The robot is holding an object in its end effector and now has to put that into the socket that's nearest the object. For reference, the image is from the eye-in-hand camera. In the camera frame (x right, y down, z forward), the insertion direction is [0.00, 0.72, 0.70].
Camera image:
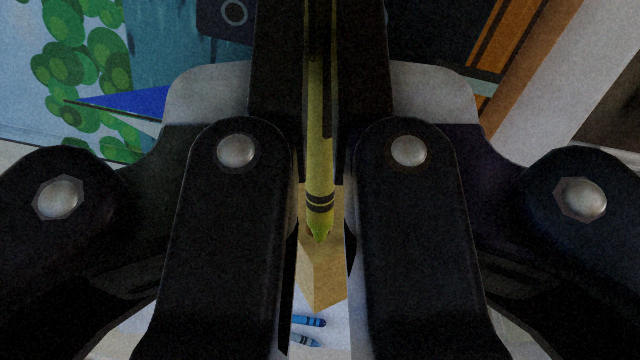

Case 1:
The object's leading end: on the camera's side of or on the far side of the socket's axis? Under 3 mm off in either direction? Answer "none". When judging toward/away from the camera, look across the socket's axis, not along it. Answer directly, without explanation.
camera's side

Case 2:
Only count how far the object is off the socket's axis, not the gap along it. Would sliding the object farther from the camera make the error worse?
No

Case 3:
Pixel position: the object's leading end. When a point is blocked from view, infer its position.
(319, 240)

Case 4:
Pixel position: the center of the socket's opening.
(318, 227)

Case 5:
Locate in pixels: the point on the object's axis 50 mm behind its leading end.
(320, 106)

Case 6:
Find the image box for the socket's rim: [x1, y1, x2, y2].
[305, 217, 331, 238]

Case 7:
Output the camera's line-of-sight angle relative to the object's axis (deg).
37 degrees

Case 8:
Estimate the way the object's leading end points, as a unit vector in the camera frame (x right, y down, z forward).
[0.00, 0.71, 0.70]

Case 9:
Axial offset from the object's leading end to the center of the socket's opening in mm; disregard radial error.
2.3 mm

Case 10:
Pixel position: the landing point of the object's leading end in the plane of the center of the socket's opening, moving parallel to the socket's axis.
(319, 244)

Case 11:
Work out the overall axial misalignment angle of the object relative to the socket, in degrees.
1 degree
